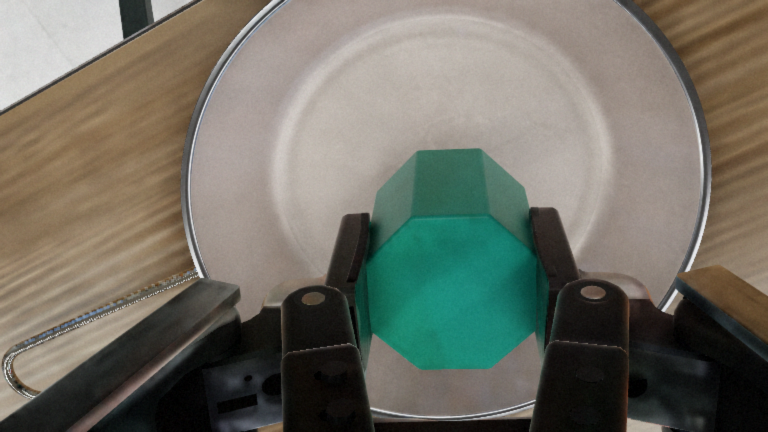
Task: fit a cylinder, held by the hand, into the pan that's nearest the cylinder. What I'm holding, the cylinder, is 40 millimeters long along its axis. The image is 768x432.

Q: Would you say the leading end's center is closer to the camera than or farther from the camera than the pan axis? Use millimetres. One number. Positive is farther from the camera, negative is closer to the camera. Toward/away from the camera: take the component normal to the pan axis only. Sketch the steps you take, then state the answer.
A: Leading end at (450, 217), pan at (444, 212)
Gap along the axis ≈ 4.1 mm
Pushed straight in, it lands at (449, 210)
Its miss has a component of 0.9 px closer to the camera
Scale that way ≈ 3.49 px/mm
Offset = 0.9 / 3.49 = 0.3 mm
Answer: -0.3
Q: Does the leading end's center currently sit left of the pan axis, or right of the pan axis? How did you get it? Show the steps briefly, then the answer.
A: Leading end at (450, 217), pan at (444, 212)
Gap along the axis ≈ 4.1 mm
Pushed straight in, it lands at (449, 210)
Its miss has a component of 5.1 px right
Scale that way ≈ 3.87 px/mm
Offset = 5.1 / 3.87 = 1.3 mm
Answer: right
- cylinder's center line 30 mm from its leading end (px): (452, 274)
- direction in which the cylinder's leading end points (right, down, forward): [0.07, -0.42, 0.91]
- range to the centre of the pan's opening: 20.7 cm
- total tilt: 3°
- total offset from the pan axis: 1.4 mm
